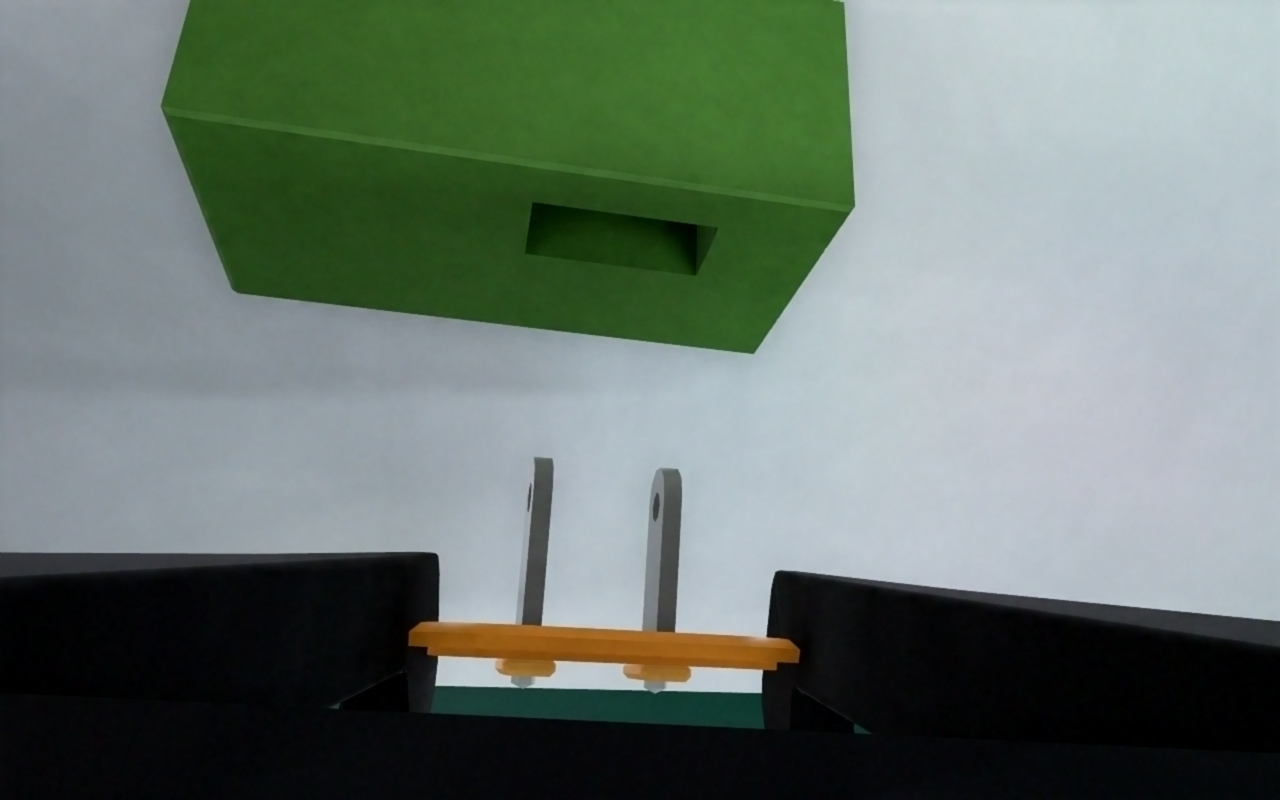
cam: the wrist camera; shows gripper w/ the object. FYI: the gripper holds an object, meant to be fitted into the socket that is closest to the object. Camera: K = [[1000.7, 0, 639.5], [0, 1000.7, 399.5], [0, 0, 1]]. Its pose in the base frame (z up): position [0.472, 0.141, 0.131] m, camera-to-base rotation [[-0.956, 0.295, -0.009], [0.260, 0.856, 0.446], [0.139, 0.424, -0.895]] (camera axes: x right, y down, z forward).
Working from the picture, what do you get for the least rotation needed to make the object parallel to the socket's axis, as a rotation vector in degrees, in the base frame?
[8, -2, -1]
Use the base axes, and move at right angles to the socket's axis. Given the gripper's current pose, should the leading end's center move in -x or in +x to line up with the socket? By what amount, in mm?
1.7 mm -x
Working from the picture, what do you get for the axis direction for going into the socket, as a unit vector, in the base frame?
[-0.31, -0.60, -0.73]
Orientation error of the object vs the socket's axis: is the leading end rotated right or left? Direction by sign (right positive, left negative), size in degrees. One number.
0
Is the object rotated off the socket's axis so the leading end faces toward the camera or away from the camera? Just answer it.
toward
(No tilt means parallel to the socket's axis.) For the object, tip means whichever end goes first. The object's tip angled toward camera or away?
toward
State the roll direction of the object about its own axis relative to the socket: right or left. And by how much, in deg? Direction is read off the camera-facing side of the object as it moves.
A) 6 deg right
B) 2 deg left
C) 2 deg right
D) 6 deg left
C
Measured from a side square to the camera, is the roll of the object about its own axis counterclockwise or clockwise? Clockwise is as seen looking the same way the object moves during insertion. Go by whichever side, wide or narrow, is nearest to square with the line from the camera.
clockwise
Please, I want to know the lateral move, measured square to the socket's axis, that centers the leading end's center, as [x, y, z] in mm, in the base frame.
[-1.7, -7.4, 6.9]
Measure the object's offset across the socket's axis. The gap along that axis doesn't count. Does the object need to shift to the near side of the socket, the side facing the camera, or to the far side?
near
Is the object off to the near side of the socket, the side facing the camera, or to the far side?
far
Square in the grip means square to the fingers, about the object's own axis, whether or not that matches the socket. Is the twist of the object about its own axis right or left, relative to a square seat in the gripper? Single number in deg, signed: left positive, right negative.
-10
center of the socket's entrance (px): x=619, y=241
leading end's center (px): x=605, y=464
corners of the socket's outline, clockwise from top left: x=532, y=201, x=719, y=227, x=696, y=275, x=524, y=253
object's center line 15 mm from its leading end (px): x=597, y=623
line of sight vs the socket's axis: 58 deg
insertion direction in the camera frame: [0.04, -0.92, 0.39]
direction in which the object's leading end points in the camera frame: [0.04, -0.97, 0.25]
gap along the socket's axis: 18.7 mm
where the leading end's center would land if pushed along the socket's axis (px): x=614, y=293
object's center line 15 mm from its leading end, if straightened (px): x=596, y=620
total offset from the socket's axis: 10.3 mm
